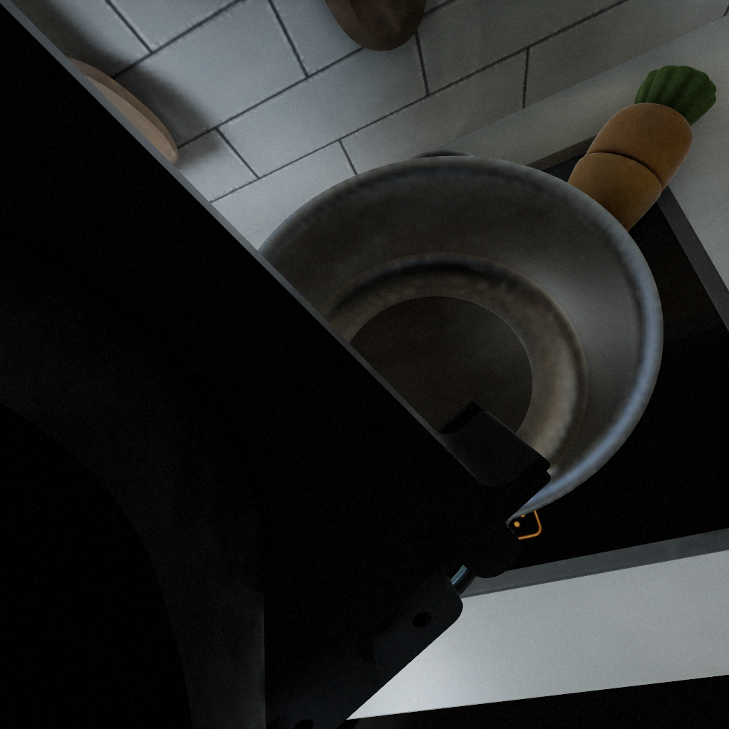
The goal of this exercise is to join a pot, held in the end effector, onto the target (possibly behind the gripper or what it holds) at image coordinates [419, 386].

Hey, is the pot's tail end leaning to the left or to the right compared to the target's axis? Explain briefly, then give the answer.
Leading end at (429, 376)
50 mm back along its center line: (418, 307)
If it were straight, that would be at (401, 344)
The difference has a component of 17.1 px to the right
At about 3.42 px/mm, that's 17.1 / 3.42 = 5.0 mm
Its tail end leans asin(5.0 / 50) = 6° that way, so its leading end points to the left
Answer: Right

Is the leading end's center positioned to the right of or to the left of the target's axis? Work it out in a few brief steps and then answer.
Leading end at (429, 376), target at (419, 386)
Gap along the axis ≈ 42.8 mm
Pushed straight on, it lands at (443, 392)
Its miss has a component of 23.4 px to the right
Scale that way ≈ 1.99 px/mm
Offset = 23.4 / 1.99 = 11.8 mm
Answer: Right

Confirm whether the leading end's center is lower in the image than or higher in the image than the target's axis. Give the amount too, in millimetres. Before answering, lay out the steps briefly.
Leading end at (429, 376), target at (419, 386)
Gap along the axis ≈ 42.8 mm
Pushed straight on, it lands at (443, 392)
Its miss has a component of 6.7 px toward the bottom of the picture
Scale that way ≈ 1.96 px/mm
Offset = 6.7 / 1.96 = 3.4 mm
Answer: Lower, 3.4 mm

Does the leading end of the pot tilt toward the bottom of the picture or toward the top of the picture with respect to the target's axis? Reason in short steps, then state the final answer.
Leading end at (429, 376)
50 mm back along its center line: (418, 307)
If it were straight, that would be at (401, 344)
The difference has a component of 36.9 px toward the top of the picture
At about 3.3 px/mm, that's 36.9 / 3.3 = 11.2 mm
Its tail end leans asin(11.2 / 50) = 13° that way, so its leading end points toward the bottom of the picture
Answer: Down
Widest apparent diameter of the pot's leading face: 242 px
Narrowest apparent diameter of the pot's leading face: 220 px
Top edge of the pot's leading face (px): (427, 280)
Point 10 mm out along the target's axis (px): (416, 383)
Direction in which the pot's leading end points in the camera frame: [0.21, 0.43, 0.88]
